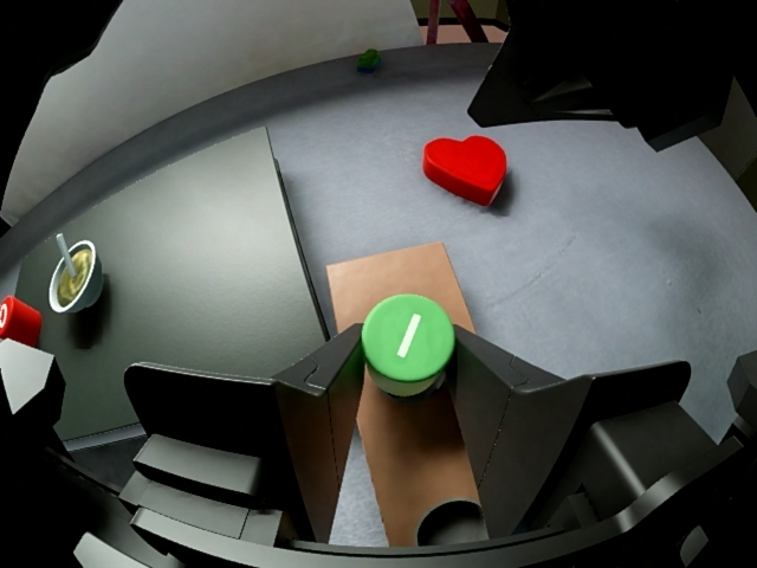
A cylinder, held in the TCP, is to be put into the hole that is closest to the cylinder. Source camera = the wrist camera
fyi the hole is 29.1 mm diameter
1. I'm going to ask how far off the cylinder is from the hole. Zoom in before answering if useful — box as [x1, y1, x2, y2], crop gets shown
[320, 280, 470, 430]
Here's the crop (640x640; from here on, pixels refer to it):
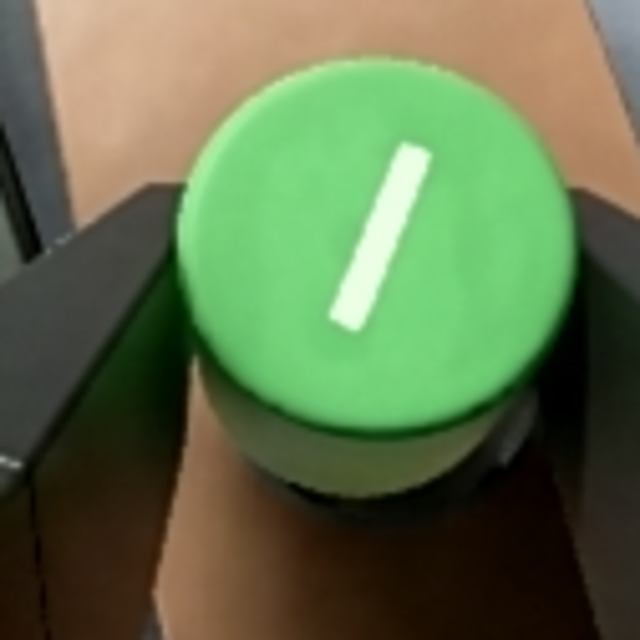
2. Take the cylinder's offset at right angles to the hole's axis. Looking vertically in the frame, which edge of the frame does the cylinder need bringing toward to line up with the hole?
The bottom edge
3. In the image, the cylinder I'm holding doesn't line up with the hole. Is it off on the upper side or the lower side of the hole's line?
upper
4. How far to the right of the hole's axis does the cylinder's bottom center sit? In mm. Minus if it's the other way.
-2.9
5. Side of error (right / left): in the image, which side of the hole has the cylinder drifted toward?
Left
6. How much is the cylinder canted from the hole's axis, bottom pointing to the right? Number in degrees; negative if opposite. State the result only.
-0.4
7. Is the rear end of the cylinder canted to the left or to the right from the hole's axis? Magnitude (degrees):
right, 0.4°
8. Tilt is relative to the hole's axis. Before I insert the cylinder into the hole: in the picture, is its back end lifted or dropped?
Lifted
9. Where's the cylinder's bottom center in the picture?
(355, 340)
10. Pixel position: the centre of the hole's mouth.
(385, 359)
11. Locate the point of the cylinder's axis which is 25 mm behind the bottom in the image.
(377, 250)
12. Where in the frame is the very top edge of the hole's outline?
(380, 207)
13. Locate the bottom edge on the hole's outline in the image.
(389, 518)
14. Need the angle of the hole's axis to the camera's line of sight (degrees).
12.3°
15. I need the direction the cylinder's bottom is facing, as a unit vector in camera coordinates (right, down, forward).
[0.01, 0.48, 0.88]
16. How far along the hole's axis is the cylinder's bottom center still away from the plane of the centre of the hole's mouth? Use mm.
Hard to tell when looking along the axis: probably 0 to 10 mm. A look from the side would help.
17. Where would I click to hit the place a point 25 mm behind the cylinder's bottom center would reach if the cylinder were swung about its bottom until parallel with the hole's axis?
(376, 266)
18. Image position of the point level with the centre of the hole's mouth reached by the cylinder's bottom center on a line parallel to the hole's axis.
(353, 348)
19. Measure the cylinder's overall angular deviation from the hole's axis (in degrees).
2.7°
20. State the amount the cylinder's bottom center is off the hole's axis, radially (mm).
3.1 mm
